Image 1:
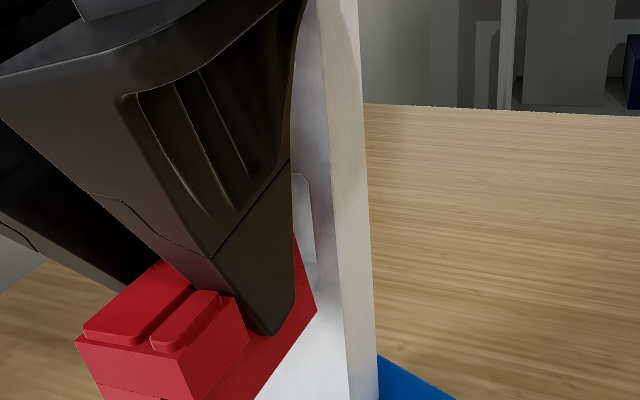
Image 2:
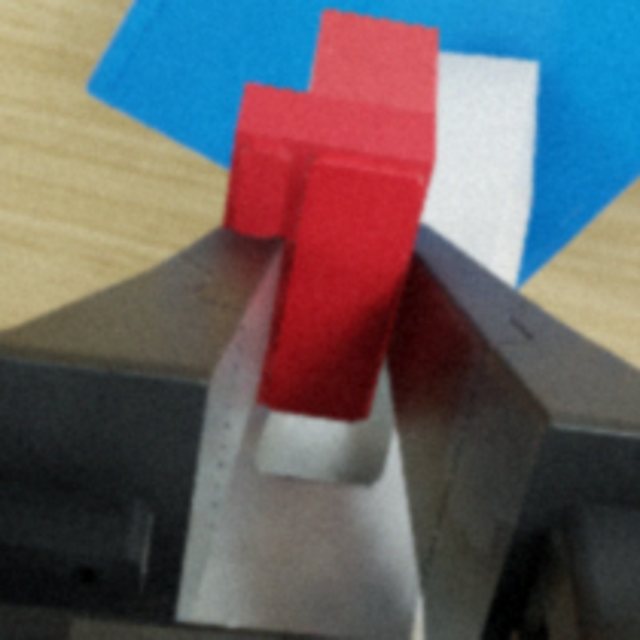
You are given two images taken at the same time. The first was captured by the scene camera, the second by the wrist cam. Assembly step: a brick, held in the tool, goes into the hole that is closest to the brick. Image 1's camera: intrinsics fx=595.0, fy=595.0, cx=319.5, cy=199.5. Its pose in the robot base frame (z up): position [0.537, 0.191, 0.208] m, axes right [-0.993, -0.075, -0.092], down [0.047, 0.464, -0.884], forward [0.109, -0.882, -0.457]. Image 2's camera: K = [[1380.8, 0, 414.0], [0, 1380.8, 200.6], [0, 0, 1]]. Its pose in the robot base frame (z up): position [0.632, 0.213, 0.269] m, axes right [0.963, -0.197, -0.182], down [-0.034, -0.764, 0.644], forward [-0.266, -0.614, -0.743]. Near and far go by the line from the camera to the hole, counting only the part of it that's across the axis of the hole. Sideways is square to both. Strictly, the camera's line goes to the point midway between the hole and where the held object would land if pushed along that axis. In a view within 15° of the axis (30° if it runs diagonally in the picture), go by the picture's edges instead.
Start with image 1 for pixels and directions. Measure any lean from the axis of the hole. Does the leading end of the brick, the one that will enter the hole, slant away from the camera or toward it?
toward

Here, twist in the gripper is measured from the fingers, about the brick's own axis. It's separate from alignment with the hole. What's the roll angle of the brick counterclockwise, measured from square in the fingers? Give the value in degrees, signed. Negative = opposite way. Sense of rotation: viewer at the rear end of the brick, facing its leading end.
-2

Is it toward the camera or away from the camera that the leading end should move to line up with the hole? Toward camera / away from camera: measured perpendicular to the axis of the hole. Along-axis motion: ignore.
Away

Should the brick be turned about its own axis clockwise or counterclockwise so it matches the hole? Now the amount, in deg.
9° clockwise

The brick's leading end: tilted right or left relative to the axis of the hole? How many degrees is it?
9° right

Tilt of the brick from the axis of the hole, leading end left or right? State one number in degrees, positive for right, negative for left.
+9

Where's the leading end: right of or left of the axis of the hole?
Right
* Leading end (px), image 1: (273, 255)
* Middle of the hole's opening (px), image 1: (277, 233)
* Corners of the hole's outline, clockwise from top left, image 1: (231, 170), (307, 173), (319, 291), (250, 285)
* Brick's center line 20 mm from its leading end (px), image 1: (225, 307)
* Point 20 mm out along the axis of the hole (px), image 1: (248, 279)
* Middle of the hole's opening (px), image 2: (341, 390)
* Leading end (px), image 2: (320, 343)
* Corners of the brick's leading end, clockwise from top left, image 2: (277, 263), (378, 279), (367, 431), (254, 414)
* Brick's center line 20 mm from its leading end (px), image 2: (341, 245)
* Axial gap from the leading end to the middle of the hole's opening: 11 mm
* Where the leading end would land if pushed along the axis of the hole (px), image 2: (324, 390)
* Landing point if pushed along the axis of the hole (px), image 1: (286, 232)

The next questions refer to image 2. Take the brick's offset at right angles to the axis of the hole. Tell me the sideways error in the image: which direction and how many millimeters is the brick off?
Left, 3 mm
